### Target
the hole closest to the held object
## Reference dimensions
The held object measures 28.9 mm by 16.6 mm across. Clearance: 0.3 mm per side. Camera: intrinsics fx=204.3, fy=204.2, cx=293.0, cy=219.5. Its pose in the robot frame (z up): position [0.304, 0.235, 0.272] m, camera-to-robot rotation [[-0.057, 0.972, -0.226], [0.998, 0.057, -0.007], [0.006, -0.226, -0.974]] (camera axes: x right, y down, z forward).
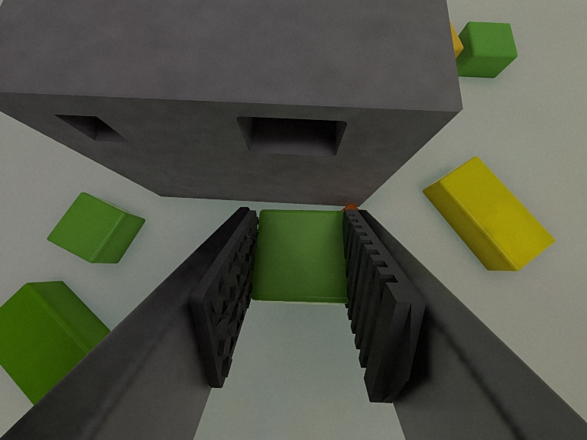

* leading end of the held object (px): [301, 219]
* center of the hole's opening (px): [291, 138]
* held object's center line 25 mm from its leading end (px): [300, 290]
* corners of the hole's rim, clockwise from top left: [235, 116], [348, 121], [335, 156], [249, 152]
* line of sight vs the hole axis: 55 degrees
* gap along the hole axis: 20.0 mm
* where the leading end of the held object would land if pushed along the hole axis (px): [304, 169]
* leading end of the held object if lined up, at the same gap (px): [287, 202]
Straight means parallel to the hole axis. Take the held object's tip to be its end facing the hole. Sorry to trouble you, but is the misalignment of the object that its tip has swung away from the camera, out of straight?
Yes
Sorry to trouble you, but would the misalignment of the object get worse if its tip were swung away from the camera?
Yes
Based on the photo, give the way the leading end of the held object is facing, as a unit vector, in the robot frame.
[-0.98, -0.02, -0.20]
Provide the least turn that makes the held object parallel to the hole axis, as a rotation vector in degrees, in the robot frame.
[0, 12, -1]
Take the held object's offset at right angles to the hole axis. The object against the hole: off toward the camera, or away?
away
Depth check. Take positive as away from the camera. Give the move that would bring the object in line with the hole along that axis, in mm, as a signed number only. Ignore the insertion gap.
-19.2
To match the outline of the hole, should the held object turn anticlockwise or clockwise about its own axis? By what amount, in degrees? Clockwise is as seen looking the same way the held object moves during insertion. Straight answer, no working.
clockwise, 1 degree
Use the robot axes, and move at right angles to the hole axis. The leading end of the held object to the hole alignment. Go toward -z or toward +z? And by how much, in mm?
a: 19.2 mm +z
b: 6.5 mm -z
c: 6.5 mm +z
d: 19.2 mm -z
a
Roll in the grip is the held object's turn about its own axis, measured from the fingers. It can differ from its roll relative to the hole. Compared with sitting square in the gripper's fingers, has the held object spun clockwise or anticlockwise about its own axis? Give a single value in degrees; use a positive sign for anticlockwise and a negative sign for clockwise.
0
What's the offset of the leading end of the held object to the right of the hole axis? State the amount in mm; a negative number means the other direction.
4.8
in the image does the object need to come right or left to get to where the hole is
left
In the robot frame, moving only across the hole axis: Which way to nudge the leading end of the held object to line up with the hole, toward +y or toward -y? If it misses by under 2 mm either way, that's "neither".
-y
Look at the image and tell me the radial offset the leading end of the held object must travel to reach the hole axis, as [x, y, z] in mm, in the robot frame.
[0.0, -4.9, 19.2]
